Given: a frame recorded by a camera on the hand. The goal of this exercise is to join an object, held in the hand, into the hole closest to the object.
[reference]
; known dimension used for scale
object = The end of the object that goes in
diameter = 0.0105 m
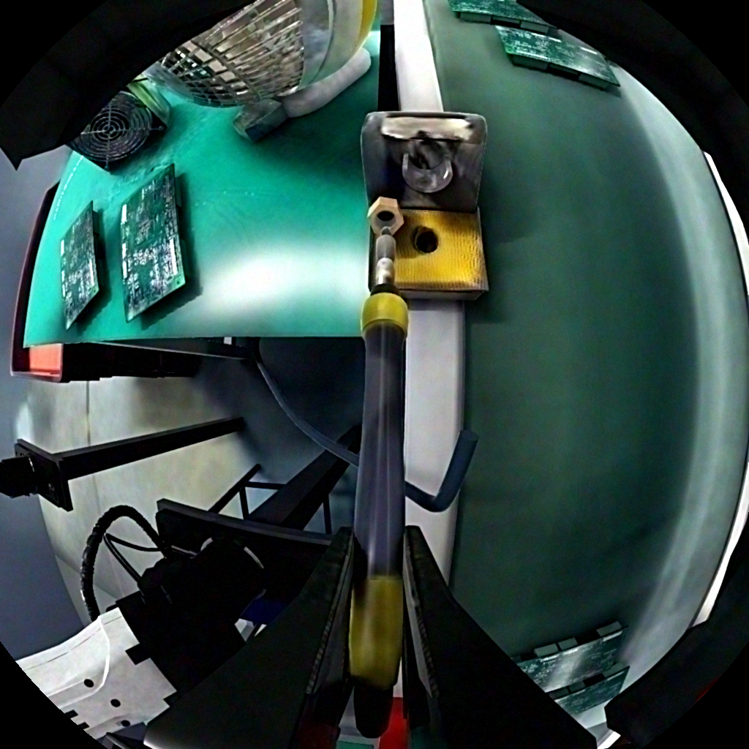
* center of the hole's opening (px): (385, 220)
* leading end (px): (386, 227)
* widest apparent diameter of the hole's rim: 21 px
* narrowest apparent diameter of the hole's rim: 19 px
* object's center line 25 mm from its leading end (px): (385, 251)
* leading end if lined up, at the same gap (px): (385, 223)
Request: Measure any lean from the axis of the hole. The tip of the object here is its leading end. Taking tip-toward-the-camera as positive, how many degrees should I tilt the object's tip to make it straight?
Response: -13.9 degrees
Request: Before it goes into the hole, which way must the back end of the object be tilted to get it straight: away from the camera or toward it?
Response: The back end must be tilted 13.9° toward the camera.
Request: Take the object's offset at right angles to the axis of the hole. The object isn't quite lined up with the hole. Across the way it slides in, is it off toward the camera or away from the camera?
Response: away
